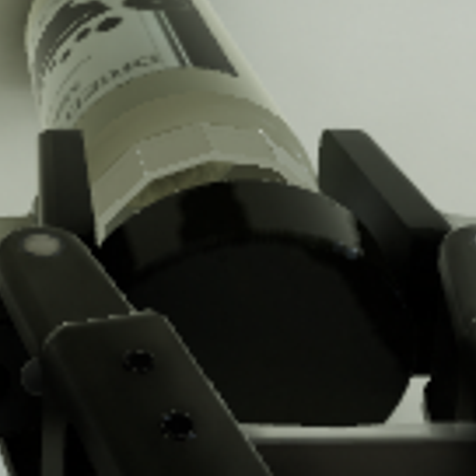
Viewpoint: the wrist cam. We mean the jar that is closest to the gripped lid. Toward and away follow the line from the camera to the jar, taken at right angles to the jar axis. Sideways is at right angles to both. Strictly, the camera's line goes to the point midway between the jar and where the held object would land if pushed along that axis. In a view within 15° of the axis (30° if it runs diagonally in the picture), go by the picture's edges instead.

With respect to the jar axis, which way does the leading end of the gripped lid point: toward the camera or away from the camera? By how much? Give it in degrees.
toward, 2°
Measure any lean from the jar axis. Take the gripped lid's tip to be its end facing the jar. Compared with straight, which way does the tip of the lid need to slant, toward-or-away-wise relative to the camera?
Away from the camera
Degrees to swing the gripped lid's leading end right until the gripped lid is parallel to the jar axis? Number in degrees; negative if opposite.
-5
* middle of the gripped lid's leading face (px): (231, 307)
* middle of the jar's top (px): (211, 264)
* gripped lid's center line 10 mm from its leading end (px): (245, 362)
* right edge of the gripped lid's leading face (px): (384, 260)
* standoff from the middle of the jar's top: 9.9 mm
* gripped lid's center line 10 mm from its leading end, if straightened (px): (251, 357)
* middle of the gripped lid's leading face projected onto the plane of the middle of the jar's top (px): (213, 264)
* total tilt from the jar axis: 6°
